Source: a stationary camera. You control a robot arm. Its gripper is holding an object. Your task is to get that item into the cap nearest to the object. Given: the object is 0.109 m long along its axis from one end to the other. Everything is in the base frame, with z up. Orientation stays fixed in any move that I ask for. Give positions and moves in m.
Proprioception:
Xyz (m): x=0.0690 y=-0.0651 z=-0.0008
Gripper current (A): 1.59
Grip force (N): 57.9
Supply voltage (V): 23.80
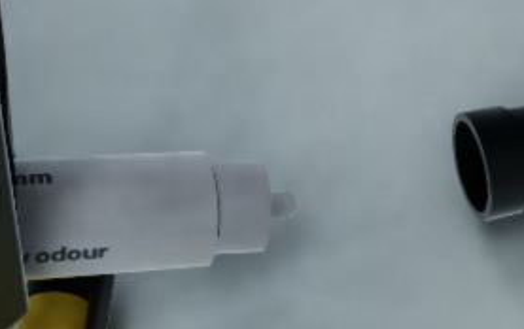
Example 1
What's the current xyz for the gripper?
x=0.0690 y=-0.0651 z=-0.0008
